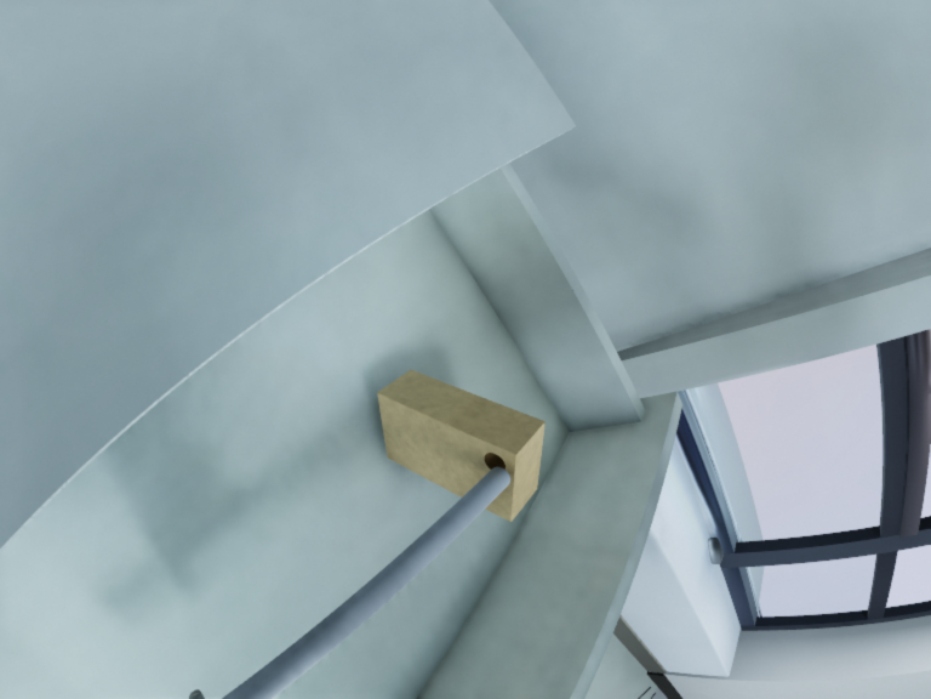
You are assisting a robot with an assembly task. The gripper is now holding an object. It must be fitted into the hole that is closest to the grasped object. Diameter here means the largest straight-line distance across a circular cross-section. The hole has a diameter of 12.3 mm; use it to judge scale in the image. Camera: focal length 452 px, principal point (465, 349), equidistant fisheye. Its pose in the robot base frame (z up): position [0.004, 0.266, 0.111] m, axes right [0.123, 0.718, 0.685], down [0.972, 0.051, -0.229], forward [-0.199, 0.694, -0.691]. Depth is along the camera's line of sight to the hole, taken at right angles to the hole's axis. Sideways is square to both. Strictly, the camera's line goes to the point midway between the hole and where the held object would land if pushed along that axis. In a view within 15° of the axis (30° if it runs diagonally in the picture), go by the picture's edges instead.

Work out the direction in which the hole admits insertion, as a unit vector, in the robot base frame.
[-0.47, 0.88, 0.00]
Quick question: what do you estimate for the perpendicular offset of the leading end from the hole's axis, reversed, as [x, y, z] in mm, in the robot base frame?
[-5.1, -2.7, -3.3]
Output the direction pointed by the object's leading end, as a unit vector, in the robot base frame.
[-0.46, 0.88, 0.08]
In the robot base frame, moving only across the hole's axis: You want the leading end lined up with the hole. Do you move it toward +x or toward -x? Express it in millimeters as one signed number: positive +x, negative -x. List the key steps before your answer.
Move to the right ≈ -6.6 mm, along [0.76, 0.40, 0.52]
Move away from the viewer ≈ -0.2 mm, along [0.46, 0.24, -0.86]
x: -6.6 × 0.76 + -0.2 × 0.46 = -5.1 mm
Final answer: -5.1
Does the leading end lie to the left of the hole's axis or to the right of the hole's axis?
Right
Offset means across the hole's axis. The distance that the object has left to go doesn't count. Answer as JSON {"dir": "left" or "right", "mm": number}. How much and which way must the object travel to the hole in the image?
{"dir": "left", "mm": 6.6}
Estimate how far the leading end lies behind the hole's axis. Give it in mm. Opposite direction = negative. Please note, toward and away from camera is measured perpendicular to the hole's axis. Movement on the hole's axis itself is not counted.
+0.2
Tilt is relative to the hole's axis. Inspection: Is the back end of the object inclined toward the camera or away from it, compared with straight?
The back end is inclined 4° away from the camera.
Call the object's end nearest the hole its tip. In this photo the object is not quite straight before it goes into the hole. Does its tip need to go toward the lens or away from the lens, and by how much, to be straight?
Away from the lens, 4°
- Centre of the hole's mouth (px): (494, 463)
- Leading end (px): (502, 474)
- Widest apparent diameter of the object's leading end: 22 px
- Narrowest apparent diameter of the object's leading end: 12 px
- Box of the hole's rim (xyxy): [484, 452, 505, 473]
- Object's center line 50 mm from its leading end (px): (433, 541)
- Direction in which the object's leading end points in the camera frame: [0.63, -0.42, 0.65]
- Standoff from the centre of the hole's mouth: 1.7 mm
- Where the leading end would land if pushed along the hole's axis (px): (504, 472)
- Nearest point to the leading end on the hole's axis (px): (493, 465)
